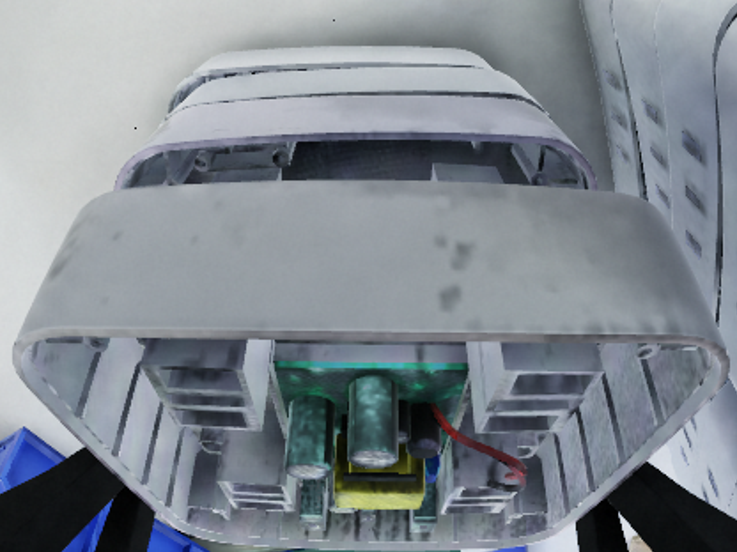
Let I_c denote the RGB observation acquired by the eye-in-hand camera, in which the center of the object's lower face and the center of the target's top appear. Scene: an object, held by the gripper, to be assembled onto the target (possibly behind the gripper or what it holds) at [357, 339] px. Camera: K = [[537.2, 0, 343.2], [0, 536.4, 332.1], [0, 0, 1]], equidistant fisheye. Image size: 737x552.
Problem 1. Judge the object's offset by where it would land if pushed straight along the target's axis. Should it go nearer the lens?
No

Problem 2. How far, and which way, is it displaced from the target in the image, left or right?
2.8 mm right

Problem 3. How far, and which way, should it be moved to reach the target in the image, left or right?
2.8 mm left

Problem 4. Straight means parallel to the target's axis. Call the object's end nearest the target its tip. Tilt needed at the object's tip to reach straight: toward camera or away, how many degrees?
Away, 13°

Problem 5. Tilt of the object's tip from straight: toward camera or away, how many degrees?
Toward, 13°
